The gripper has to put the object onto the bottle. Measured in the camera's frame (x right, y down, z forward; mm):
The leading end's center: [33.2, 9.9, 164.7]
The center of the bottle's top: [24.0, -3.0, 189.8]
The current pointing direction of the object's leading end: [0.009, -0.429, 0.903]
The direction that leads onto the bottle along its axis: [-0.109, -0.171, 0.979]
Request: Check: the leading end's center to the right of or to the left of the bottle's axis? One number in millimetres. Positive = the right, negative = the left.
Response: 6.2
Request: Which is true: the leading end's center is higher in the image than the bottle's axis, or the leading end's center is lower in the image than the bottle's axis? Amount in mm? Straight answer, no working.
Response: lower, 8.5 mm
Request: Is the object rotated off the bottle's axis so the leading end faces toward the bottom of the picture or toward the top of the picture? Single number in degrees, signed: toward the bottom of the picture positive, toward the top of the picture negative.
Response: -15.5
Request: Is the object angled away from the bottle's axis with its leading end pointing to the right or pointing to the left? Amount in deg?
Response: right, 6.5°
